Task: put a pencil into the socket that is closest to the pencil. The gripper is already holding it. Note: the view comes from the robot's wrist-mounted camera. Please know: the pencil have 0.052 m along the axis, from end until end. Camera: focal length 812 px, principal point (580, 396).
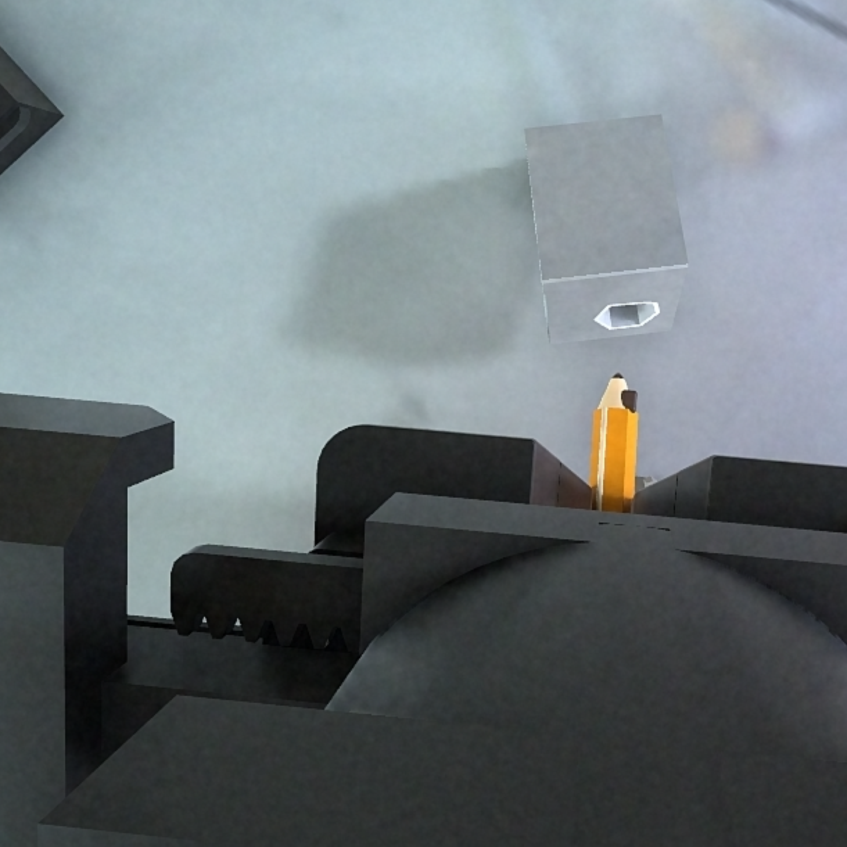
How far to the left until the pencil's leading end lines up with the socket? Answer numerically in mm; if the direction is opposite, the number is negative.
-3.8

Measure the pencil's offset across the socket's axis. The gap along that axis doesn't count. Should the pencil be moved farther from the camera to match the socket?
No

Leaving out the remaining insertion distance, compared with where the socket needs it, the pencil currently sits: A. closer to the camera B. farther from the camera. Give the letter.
B

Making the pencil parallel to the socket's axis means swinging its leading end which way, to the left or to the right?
Left

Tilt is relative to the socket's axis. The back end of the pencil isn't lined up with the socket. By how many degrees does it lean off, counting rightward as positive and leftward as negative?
-11°

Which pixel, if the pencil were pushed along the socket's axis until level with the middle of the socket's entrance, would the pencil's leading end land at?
(612, 325)

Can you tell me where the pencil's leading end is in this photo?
(618, 369)

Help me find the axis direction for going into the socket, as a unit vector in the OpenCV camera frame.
[-0.12, -0.94, 0.31]

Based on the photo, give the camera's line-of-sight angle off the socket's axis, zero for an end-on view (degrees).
67

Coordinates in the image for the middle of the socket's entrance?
(627, 315)

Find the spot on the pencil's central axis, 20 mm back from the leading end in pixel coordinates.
(613, 455)

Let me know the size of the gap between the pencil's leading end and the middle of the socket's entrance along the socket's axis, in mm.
11.0

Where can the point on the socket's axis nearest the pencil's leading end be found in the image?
(634, 360)

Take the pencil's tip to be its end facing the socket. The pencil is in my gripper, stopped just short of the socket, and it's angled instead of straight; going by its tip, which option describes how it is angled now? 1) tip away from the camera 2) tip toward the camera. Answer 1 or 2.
2

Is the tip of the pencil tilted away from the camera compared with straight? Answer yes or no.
no

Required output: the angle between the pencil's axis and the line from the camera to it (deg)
75

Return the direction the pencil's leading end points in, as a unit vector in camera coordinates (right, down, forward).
[0.07, -0.97, 0.22]
